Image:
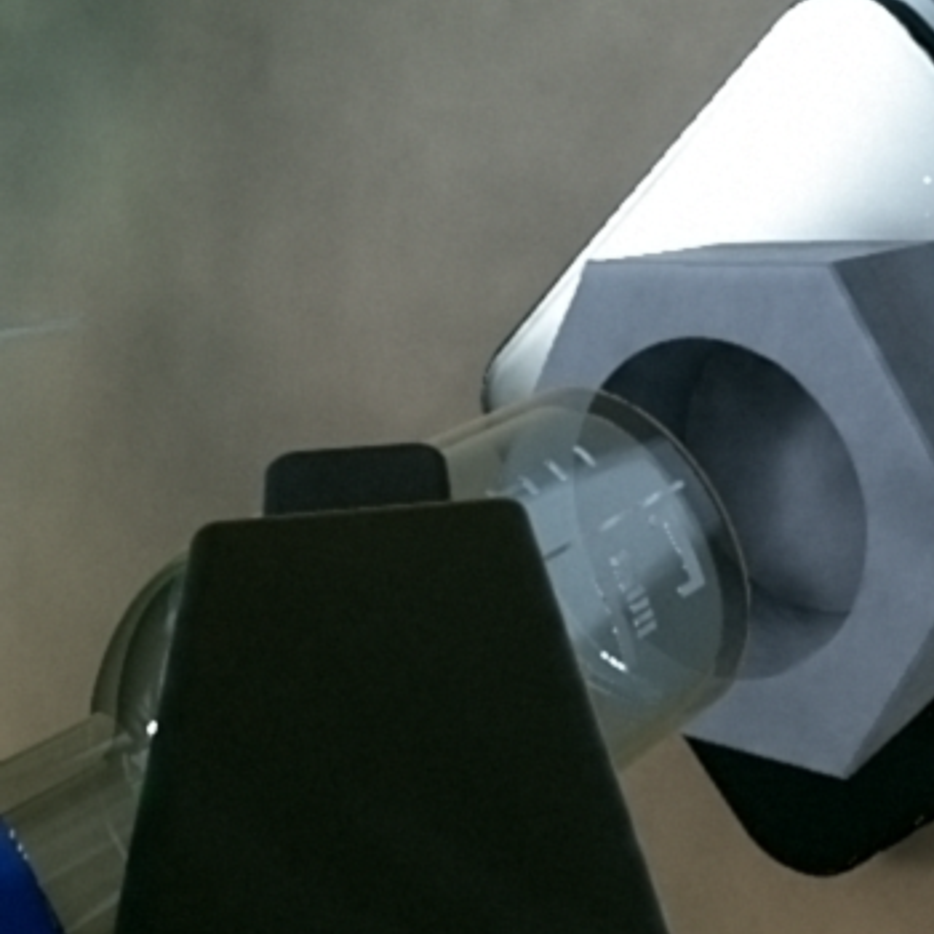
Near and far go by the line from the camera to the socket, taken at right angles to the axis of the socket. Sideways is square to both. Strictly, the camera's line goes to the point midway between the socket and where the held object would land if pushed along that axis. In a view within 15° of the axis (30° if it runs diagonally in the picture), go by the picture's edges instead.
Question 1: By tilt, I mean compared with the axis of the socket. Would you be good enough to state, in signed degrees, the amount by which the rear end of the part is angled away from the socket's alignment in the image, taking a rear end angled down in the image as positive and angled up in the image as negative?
+5°

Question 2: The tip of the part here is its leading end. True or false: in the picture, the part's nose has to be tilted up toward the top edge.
False

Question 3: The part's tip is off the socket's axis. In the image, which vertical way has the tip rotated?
Up

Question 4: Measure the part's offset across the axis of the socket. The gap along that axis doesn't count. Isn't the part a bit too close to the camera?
No

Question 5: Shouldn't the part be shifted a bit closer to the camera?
Yes

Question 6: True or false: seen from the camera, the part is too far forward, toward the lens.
False

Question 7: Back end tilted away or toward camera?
away

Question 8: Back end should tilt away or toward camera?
toward

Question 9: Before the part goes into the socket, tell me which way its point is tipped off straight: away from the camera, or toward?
Toward
